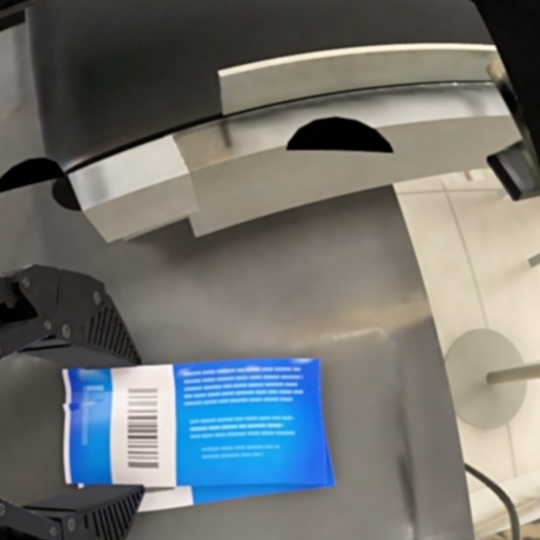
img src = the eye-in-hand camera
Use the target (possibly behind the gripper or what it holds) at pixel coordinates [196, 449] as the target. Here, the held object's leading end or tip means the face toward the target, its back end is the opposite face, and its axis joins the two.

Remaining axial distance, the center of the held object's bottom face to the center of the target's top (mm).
Hard to tell from nearly end-on: roughly 0 to 17 mm. A side view would settle it.

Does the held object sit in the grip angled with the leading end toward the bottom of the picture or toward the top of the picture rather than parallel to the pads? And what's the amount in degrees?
Can't tell exactly from this view: somewhere between 17 deg up and 13 deg down. I'd look again from closer, or from another side.

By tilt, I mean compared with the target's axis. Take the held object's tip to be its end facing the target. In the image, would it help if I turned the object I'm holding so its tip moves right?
No

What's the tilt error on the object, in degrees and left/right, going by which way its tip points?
5° right
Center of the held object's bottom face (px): (185, 432)

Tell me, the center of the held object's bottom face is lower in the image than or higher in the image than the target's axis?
Higher

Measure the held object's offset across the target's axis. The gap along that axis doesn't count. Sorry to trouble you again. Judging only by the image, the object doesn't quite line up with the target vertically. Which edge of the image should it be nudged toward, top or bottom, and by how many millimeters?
Bottom, 8.1 mm
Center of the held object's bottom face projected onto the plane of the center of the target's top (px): (186, 432)
